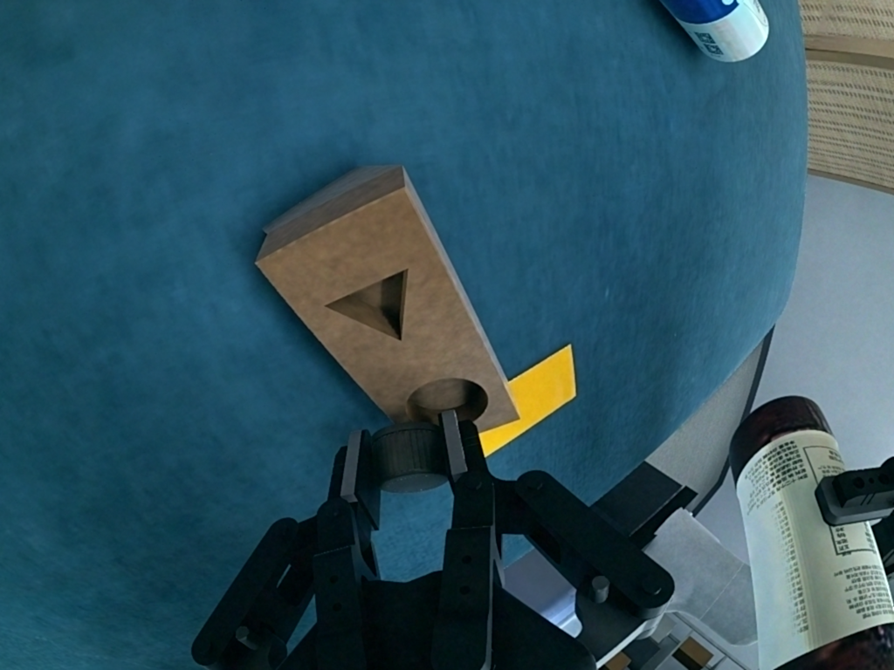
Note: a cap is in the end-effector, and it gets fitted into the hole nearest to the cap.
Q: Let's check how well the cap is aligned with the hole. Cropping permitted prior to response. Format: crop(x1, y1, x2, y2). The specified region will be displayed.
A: crop(280, 280, 600, 600)
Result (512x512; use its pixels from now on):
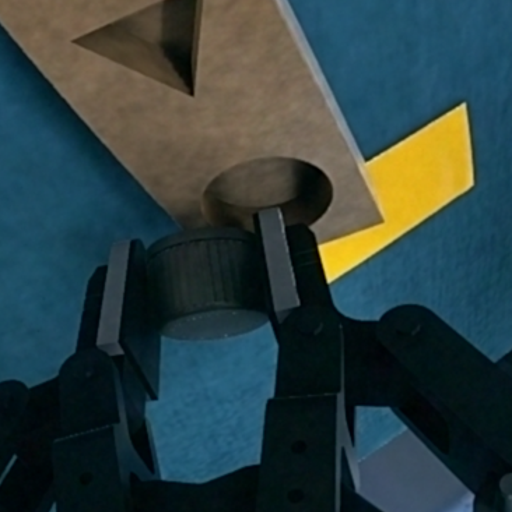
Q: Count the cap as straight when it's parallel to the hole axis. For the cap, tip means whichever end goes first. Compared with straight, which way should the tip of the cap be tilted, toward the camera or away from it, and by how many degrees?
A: Away from the camera, 11.4°
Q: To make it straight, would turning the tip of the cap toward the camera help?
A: No
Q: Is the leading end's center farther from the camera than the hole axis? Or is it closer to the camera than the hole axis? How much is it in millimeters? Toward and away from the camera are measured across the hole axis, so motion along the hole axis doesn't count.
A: farther, 1.2 mm
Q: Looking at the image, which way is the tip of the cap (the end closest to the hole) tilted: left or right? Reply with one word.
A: left
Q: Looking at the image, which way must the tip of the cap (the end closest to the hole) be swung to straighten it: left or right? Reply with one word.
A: right
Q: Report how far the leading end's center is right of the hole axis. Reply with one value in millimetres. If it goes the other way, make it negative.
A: -17.9
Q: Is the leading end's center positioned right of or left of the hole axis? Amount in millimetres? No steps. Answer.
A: left, 17.9 mm
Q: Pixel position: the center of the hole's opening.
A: (267, 201)
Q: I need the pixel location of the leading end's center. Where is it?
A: (203, 251)
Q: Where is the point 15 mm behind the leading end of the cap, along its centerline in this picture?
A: (212, 307)
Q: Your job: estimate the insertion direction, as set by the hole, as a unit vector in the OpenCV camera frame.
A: [-0.13, -0.68, 0.72]
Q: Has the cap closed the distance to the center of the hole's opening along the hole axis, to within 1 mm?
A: no
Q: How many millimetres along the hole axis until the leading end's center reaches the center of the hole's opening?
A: 12.2 mm
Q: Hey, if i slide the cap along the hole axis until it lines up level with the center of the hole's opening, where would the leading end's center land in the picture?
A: (200, 213)
